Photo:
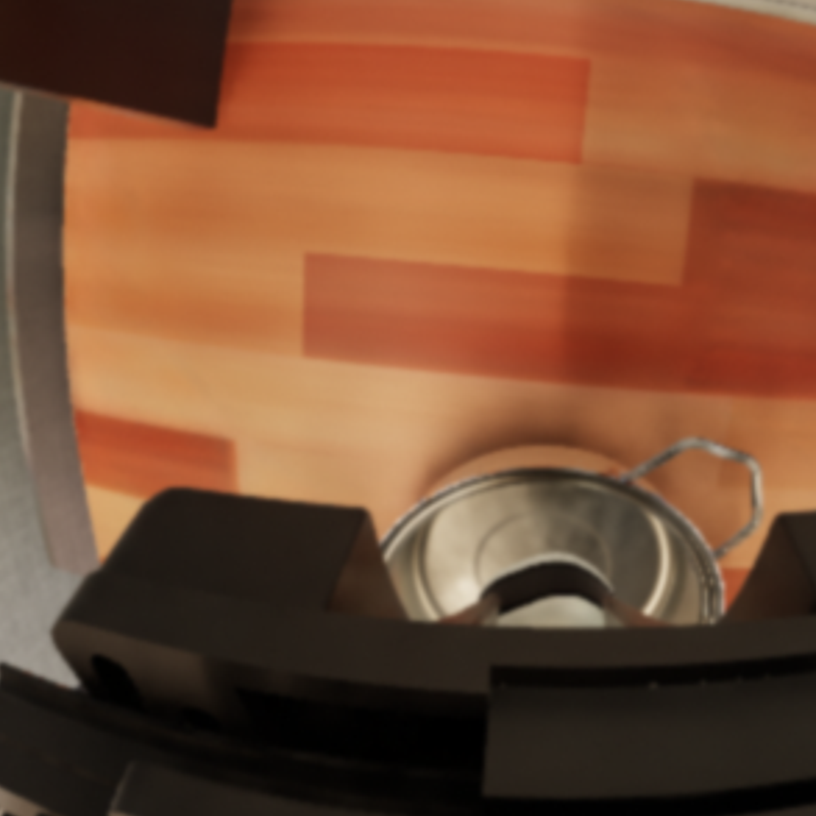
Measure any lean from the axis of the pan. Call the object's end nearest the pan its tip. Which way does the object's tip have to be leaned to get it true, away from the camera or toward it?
Toward
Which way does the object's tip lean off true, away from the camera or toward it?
Away
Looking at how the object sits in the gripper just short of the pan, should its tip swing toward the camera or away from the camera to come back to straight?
Its tip should swing 10° toward the camera.
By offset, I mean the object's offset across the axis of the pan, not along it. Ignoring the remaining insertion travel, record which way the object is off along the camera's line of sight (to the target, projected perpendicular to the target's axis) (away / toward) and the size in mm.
Toward, 8.8 mm
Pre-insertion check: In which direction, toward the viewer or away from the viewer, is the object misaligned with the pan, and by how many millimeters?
Toward the viewer, 8.8 mm
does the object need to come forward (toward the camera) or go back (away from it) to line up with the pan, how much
back, 8.8 mm
